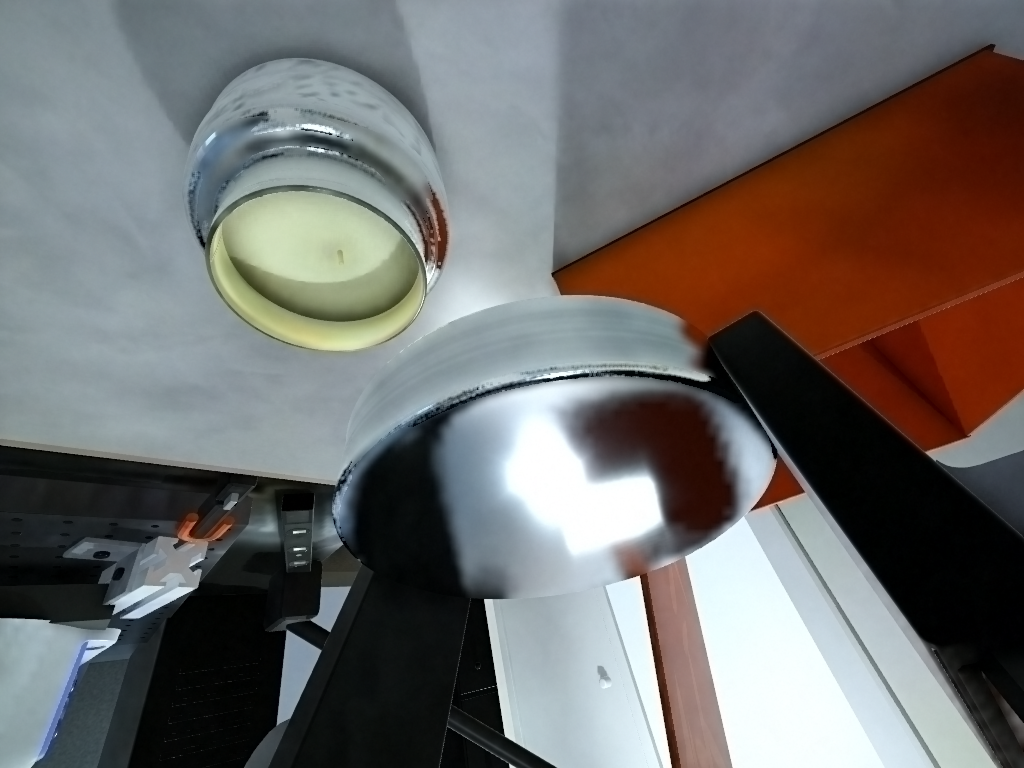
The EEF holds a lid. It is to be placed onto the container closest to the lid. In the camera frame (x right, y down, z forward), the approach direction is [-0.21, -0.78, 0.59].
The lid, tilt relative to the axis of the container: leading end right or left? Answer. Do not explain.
right
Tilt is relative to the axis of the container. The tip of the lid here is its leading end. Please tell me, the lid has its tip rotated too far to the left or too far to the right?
Too far to the right.
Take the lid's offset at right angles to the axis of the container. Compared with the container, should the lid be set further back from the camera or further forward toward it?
Further back
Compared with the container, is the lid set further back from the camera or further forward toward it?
Further forward
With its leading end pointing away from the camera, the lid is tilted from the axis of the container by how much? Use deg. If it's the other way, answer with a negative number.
7
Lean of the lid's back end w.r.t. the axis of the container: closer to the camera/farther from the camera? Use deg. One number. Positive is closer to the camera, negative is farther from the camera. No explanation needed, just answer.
7
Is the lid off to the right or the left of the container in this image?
The right
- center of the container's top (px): (326, 285)
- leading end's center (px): (544, 454)
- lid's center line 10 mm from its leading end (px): (554, 507)
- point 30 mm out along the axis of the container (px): (319, 361)
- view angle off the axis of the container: 39 degrees
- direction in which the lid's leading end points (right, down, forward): [-0.10, -0.70, 0.71]
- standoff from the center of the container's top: 75 mm
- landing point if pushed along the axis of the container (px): (476, 218)
